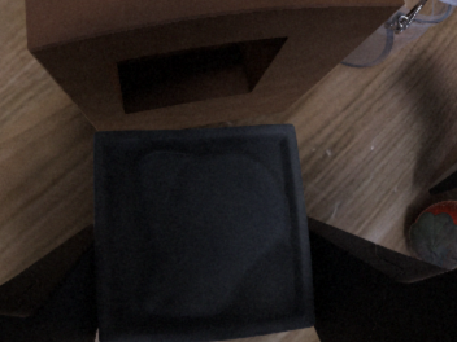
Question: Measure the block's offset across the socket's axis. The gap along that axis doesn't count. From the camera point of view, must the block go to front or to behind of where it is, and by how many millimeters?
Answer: To behind, 5.0 mm
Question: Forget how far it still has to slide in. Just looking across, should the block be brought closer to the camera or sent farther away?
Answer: farther away
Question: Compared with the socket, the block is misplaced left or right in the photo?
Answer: Left
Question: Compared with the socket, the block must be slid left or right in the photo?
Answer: Right
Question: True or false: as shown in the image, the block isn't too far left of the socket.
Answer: False
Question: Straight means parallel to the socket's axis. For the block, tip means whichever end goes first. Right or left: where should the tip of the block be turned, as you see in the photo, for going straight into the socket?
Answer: left
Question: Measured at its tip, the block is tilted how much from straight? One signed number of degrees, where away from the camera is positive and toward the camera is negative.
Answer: +10°
